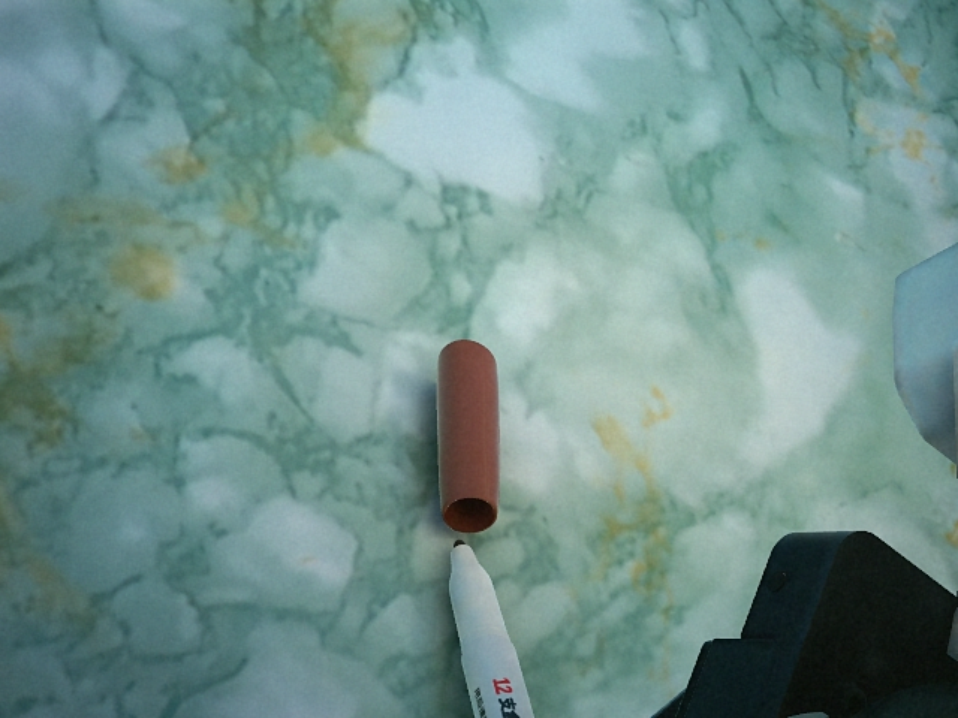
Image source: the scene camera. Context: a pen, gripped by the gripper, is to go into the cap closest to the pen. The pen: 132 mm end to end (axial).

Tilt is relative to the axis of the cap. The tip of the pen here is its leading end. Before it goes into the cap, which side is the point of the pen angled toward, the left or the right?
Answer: It's angled toward the left.
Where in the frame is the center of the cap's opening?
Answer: (469, 515)
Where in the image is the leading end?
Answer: (458, 540)
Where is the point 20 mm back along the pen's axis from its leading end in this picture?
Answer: (476, 609)
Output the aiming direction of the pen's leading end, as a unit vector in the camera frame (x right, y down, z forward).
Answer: [-0.17, -0.58, 0.79]
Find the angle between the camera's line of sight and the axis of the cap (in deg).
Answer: 47
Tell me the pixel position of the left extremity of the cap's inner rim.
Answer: (444, 515)
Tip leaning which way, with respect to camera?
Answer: Away from the camera.
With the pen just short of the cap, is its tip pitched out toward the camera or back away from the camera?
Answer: Back away from the camera
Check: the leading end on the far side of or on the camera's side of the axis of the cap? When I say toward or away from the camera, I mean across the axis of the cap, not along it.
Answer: far side
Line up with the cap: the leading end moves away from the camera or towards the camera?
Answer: towards
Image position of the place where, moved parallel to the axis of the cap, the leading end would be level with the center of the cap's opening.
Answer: (458, 531)
